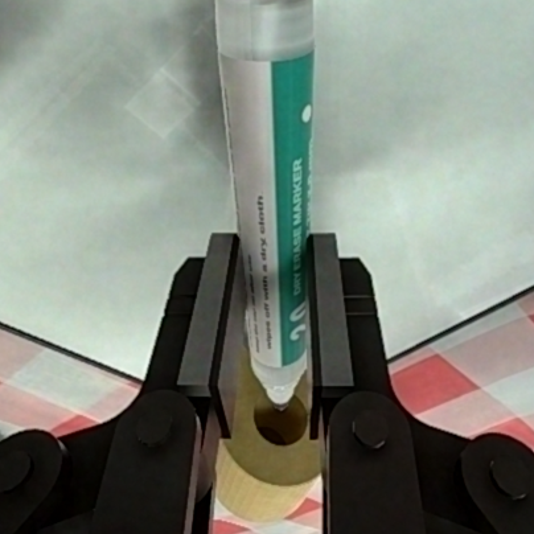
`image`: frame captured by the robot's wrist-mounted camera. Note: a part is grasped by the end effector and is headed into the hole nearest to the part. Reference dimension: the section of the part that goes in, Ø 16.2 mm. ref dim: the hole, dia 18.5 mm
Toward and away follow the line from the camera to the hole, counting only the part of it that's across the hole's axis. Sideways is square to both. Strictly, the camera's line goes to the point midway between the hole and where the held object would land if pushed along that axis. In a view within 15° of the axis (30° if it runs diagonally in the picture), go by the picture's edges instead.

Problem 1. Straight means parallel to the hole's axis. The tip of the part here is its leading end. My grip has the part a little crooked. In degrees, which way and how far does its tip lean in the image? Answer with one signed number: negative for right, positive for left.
-14°
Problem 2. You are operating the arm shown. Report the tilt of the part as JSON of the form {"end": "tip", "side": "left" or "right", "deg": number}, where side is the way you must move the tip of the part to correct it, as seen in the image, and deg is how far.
{"end": "tip", "side": "left", "deg": 14}
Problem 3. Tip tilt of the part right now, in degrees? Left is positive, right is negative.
-14°
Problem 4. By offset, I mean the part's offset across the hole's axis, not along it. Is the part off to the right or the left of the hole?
It's off to the left.
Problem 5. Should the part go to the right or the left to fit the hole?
It should go to the right.
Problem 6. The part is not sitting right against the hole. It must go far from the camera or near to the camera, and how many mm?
Near to the camera, by 2 mm.
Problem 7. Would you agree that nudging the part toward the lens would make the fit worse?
No
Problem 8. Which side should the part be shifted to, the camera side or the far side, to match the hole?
The camera side, 2 mm.
